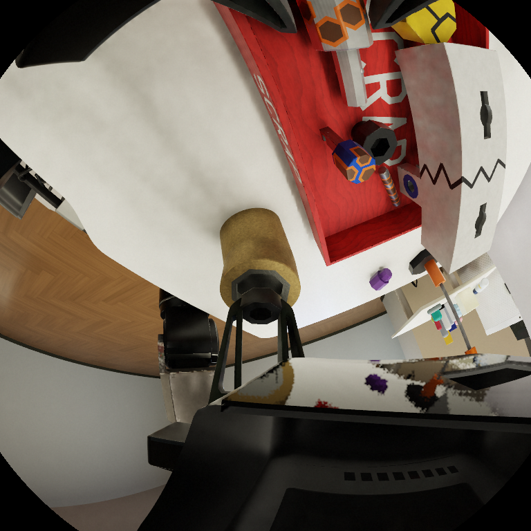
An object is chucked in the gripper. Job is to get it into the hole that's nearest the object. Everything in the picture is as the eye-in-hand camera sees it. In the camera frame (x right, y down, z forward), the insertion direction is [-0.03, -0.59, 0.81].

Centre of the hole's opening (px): (260, 292)
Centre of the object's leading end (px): (260, 299)
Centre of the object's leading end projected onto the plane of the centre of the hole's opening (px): (260, 294)
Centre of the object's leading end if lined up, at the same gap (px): (260, 297)
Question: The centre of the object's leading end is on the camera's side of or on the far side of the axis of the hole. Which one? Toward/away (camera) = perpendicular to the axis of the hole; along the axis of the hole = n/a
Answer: Far side
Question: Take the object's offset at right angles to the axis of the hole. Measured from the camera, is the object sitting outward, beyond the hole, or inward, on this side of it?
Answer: Outward
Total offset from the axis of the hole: 2.0 mm
